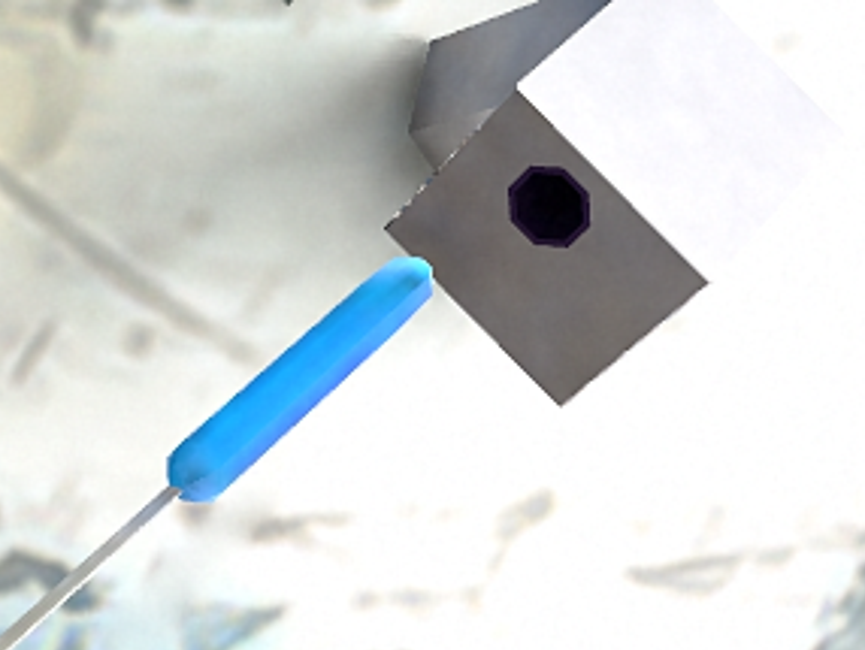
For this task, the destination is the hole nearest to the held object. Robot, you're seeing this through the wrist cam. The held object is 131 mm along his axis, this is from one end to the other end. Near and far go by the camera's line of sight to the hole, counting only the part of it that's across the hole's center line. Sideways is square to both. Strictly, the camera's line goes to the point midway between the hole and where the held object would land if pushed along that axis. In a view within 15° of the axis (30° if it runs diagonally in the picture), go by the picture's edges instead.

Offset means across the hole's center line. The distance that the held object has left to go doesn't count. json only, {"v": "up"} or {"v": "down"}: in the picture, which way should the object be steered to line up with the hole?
{"v": "down"}

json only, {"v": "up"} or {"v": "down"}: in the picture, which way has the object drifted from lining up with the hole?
{"v": "up"}

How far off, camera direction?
6 mm too close to the camera.
